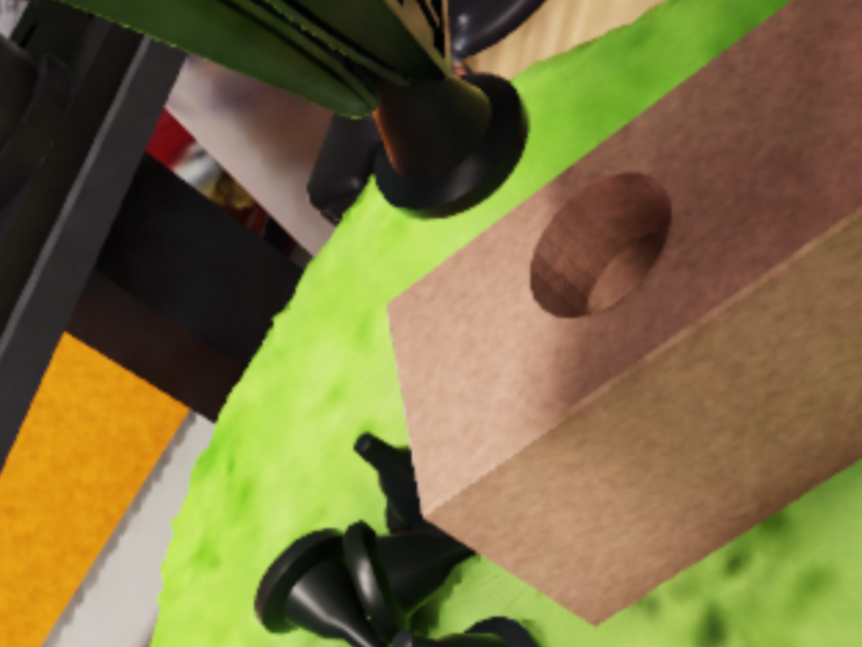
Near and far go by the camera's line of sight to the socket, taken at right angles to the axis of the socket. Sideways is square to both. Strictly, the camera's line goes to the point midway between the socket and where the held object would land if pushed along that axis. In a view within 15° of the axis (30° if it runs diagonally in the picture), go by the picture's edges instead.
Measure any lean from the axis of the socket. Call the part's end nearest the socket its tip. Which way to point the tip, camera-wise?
Toward the camera.

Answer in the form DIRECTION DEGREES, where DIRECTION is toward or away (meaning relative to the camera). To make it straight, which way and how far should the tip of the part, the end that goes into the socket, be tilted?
toward 7

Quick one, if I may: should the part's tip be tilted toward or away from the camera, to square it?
Toward

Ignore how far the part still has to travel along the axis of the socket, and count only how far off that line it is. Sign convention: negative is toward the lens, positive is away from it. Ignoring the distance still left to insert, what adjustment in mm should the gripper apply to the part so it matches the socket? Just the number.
2.1

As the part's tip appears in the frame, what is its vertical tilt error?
Tip tilted down

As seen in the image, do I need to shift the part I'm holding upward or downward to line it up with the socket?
upward

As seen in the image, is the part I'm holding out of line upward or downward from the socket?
downward

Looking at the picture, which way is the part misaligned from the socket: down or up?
Down
